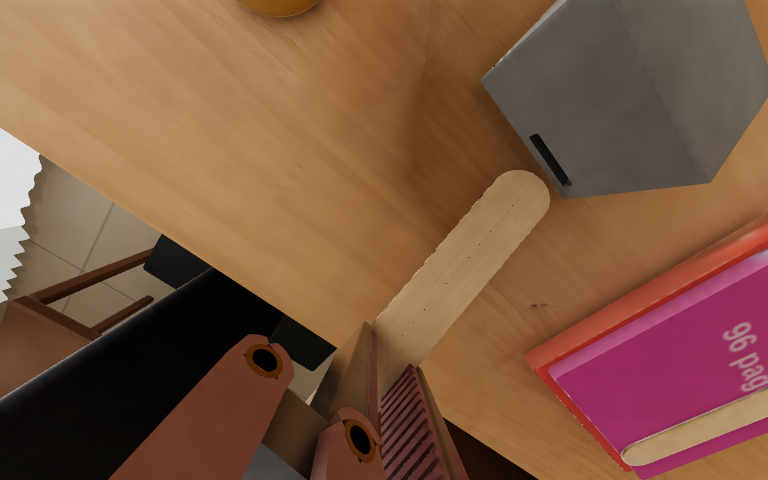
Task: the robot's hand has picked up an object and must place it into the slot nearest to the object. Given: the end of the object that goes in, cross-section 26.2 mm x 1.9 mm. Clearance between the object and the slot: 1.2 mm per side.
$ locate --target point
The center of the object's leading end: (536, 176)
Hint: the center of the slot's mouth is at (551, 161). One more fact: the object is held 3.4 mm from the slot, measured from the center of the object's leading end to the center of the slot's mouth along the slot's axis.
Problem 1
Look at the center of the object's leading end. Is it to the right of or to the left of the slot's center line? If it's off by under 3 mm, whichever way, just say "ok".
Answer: ok
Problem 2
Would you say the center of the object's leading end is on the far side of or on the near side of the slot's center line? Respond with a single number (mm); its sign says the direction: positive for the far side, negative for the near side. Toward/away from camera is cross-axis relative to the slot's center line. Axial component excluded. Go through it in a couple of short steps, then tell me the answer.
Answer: Leading end at (536, 176), slot at (551, 161)
Gap along the axis ≈ 3.4 mm
Pushed straight in, it lands at (541, 171)
Its miss has a component of 13.9 px to the far side
Scale that way ≈ 1.84 px/mm
Offset = 13.9 / 1.84 = 7.6 mm
Answer: 7.6
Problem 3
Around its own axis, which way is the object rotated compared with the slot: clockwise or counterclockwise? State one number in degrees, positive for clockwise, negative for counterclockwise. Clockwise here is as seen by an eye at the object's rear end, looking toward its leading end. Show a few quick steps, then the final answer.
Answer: Across its leading end, its midline runs from (525, 168) to (548, 185)
Matched to the slot, that would run from (528, 167) to (544, 186)
So it's rolled about 22° counterclockwise
Answer: -22
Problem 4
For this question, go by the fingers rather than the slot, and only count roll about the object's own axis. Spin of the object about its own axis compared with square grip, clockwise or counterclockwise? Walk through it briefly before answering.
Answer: Across its leading end, its midline runs from (525, 168) to (548, 185)
Square in the fingers, that would run from (526, 167) to (546, 185)
So it's rolled about 10° counterclockwise
Answer: Counterclockwise
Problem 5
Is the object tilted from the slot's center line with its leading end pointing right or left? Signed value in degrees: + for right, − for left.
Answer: 1
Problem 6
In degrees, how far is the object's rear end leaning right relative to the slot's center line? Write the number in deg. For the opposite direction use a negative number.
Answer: -1
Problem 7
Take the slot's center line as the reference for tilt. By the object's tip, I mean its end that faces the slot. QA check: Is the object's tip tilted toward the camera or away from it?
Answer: The tip is tilted 6° toward the camera.
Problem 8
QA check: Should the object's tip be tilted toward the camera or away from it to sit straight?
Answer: The tip should be tilted 6° away from the camera.
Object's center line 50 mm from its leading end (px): (464, 260)
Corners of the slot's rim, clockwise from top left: (528, 136), (537, 132), (573, 185), (563, 187)
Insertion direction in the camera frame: [0.67, -0.73, 0.14]
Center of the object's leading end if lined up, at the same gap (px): (546, 167)
